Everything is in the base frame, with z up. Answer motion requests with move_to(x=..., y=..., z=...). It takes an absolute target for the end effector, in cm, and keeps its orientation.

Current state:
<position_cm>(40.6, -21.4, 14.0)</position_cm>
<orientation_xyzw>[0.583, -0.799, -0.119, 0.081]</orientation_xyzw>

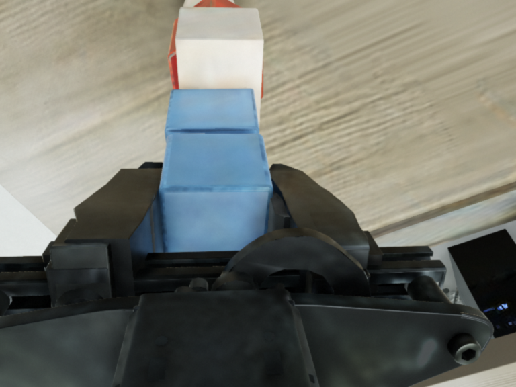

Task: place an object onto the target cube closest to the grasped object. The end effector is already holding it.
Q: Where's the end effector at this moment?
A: (40.6, -21.4, 14.0)
